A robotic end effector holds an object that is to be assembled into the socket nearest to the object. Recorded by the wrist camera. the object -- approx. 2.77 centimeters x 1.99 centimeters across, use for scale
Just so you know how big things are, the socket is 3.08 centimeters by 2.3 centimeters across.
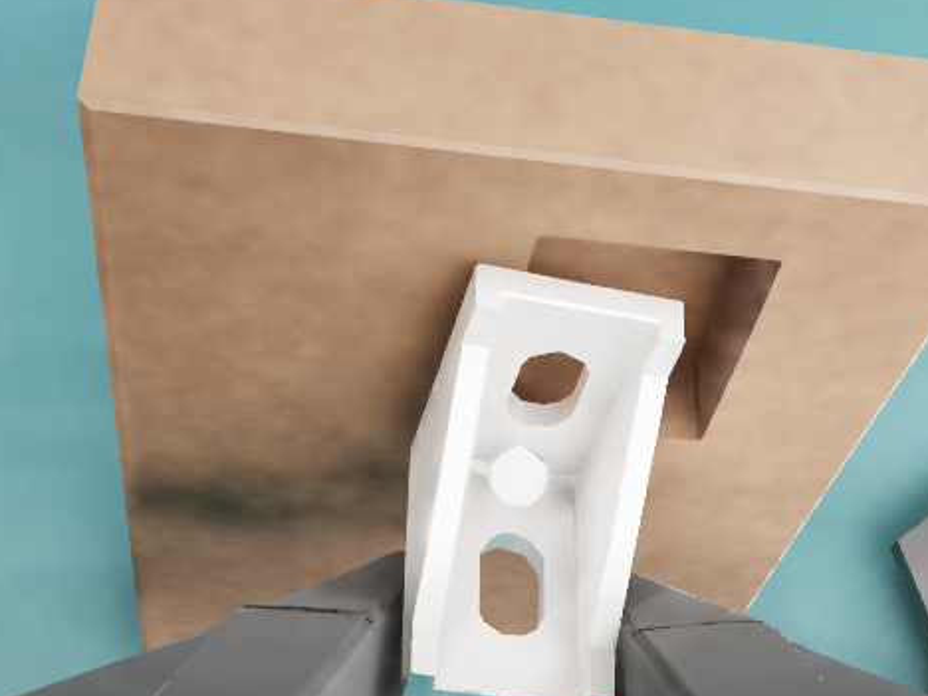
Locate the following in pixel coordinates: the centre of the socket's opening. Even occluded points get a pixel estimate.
(623, 347)

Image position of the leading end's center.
(541, 379)

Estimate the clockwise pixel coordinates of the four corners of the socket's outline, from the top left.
(529, 233), (790, 261), (700, 441), (480, 421)

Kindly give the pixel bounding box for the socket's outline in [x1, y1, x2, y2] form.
[480, 233, 790, 441]

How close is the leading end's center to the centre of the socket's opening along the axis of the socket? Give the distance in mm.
3.1 mm

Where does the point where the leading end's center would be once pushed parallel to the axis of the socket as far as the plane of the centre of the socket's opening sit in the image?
(541, 351)

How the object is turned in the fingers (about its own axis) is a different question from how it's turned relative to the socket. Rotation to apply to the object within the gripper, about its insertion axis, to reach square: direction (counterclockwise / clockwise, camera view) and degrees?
counterclockwise, 13°

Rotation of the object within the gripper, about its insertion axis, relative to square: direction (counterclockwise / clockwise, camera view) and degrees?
clockwise, 13°

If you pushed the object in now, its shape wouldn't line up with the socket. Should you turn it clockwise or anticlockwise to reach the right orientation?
Turn it anticlockwise.

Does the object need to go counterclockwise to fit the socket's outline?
Yes

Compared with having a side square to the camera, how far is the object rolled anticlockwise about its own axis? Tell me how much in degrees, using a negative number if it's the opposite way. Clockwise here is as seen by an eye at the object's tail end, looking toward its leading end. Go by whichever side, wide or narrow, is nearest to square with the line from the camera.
-14

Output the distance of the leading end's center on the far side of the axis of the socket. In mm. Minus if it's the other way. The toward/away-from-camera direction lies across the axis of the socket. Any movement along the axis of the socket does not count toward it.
0.5

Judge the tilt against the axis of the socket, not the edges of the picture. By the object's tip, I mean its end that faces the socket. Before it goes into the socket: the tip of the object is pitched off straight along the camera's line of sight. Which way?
Away from the lens

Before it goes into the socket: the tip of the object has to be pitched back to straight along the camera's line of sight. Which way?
Toward the lens
